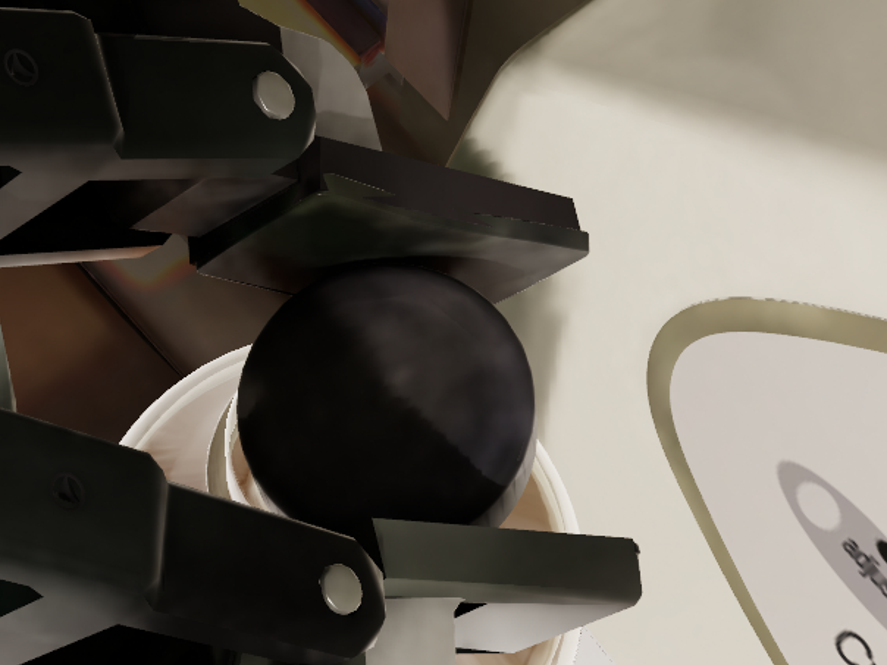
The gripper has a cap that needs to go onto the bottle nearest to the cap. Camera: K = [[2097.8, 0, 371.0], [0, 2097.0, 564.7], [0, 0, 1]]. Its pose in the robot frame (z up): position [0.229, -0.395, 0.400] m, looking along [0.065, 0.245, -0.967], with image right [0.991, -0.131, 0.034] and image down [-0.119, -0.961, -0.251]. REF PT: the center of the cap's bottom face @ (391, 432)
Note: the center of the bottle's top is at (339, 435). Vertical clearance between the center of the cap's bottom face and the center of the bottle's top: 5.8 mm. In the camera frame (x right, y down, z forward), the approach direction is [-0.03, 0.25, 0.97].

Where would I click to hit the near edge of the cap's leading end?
(378, 574)
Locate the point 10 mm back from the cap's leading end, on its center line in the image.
(385, 405)
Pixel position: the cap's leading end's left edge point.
(248, 422)
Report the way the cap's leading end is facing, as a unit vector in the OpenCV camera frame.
[0.07, 0.21, 0.97]
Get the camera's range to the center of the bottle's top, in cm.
22.5 cm
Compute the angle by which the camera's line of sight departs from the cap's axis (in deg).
16
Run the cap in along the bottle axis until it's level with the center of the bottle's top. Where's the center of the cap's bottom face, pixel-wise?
(389, 449)
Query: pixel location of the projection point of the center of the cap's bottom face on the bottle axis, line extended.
(340, 418)
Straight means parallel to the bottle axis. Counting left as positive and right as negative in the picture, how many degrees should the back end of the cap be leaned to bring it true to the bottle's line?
-6°
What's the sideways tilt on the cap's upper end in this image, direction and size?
Left, 6°
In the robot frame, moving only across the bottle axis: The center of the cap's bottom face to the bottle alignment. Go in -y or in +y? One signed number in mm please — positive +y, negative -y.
2.2
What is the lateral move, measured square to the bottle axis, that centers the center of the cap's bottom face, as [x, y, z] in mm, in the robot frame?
[-5.1, 2.2, 0.0]
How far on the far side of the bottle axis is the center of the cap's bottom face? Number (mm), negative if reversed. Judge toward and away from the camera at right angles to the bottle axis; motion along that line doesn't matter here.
-1.0
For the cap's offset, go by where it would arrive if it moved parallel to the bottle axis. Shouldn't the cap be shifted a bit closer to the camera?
No
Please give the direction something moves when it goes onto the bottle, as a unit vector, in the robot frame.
[0.00, 0.00, -1.00]
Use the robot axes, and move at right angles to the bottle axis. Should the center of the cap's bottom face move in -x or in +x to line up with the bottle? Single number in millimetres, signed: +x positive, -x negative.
-5.1
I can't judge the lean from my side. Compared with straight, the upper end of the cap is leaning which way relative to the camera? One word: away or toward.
toward
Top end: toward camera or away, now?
toward
